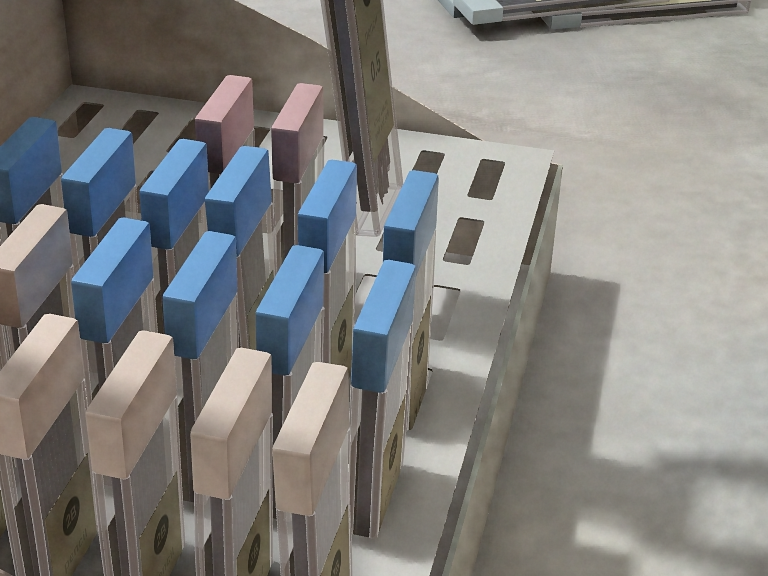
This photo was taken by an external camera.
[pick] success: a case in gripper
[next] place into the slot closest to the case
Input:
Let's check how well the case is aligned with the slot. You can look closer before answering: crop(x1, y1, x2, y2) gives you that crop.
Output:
crop(130, 0, 590, 460)
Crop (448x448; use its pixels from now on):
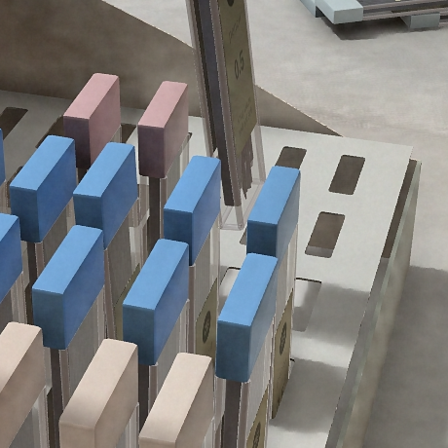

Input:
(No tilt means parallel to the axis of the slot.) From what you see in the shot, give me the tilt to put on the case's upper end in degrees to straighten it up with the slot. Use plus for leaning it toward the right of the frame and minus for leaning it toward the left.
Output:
7°

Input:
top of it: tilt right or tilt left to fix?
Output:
right

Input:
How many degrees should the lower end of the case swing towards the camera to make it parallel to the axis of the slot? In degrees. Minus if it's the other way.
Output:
-1

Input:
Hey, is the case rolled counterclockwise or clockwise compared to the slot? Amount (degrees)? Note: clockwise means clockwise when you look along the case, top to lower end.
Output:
1 degree clockwise
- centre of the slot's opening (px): [231, 292]
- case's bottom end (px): [242, 206]
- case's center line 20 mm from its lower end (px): [230, 112]
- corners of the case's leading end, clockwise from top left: [240, 181], [267, 182], [244, 232], [215, 230]
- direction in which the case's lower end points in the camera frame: [0.10, 0.82, 0.56]
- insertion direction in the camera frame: [-0.03, 0.82, 0.58]
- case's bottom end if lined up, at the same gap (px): [233, 205]
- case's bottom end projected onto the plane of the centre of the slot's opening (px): [239, 293]
